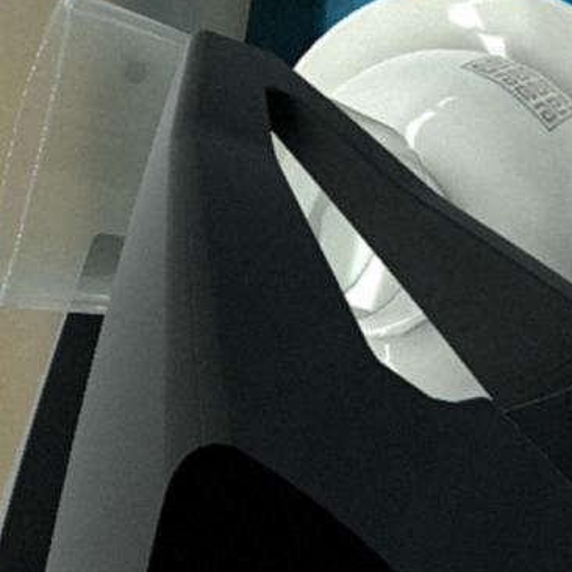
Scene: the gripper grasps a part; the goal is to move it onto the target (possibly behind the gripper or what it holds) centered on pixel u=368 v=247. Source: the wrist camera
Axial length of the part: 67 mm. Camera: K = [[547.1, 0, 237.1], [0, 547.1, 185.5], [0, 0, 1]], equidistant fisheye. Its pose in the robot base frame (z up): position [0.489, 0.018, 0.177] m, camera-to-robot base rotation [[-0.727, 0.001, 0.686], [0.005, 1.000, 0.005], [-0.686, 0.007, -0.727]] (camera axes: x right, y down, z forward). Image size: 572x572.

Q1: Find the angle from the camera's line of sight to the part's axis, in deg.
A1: 49 deg

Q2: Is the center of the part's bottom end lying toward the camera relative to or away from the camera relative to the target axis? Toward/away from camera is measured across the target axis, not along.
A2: Toward

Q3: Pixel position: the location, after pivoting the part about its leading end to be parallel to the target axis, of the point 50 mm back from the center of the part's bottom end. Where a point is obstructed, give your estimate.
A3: (165, 245)

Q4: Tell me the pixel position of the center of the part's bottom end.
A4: (359, 223)

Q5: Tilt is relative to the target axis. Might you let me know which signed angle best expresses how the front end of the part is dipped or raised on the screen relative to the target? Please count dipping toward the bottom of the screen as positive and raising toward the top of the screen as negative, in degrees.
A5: +16°

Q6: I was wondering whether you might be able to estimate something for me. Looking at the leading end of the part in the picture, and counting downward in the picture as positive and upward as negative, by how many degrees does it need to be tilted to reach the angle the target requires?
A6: -16°

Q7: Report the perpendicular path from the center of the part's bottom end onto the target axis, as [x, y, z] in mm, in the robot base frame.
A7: [8.3, 7.3, 0.0]

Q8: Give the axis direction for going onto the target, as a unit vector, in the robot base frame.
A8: [0.00, 0.00, -1.00]

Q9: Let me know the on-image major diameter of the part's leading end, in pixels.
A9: 194 px

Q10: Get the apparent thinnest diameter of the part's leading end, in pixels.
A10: 128 px

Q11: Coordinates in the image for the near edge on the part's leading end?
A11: (433, 200)

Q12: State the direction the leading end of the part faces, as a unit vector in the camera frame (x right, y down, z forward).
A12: [0.86, 0.21, 0.47]

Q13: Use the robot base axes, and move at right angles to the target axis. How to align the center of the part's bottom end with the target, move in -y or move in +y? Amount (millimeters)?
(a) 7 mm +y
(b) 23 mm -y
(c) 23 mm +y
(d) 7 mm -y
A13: a

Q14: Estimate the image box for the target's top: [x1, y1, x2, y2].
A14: [293, 152, 456, 338]

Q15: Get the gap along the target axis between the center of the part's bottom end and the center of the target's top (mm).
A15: 19 mm

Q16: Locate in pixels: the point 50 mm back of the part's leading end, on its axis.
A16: (122, 166)

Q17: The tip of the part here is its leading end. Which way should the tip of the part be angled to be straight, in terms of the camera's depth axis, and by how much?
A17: Away from the camera, 15°

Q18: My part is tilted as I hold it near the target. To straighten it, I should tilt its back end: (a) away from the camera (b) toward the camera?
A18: b
